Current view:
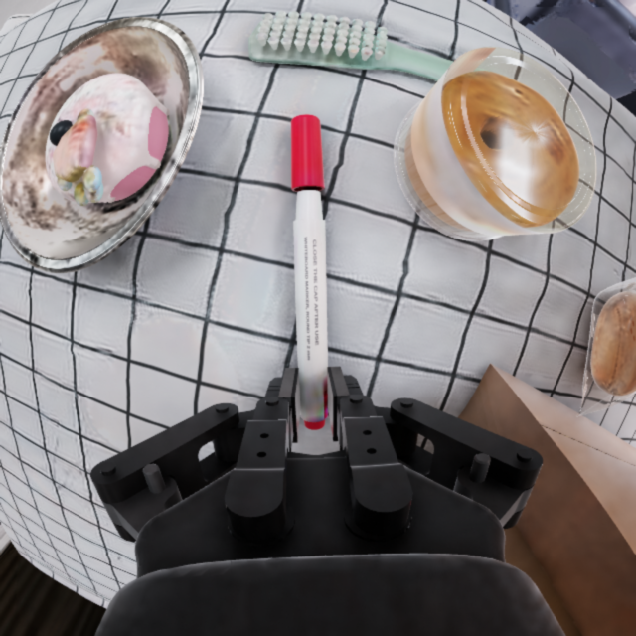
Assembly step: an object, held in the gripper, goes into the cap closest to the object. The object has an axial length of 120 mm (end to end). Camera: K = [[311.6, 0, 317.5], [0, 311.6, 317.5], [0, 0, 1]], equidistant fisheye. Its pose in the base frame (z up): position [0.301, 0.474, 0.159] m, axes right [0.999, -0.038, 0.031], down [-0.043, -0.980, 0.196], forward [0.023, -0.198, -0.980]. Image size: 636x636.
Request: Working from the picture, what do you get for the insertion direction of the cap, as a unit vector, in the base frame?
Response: [0.00, 1.00, 0.00]
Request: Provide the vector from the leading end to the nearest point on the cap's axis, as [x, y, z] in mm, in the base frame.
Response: [-0.3, 0.0, -1.6]
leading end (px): [308, 192]
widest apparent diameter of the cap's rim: 28 px
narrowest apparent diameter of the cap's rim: 6 px
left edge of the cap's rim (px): [293, 189]
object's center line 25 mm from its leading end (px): [309, 243]
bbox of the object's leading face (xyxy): [296, 189, 320, 194]
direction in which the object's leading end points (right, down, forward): [-0.02, -0.98, -0.18]
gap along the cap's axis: 1.9 mm
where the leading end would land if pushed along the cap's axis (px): [308, 188]
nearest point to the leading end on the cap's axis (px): [308, 192]
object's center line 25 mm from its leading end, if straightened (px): [310, 243]
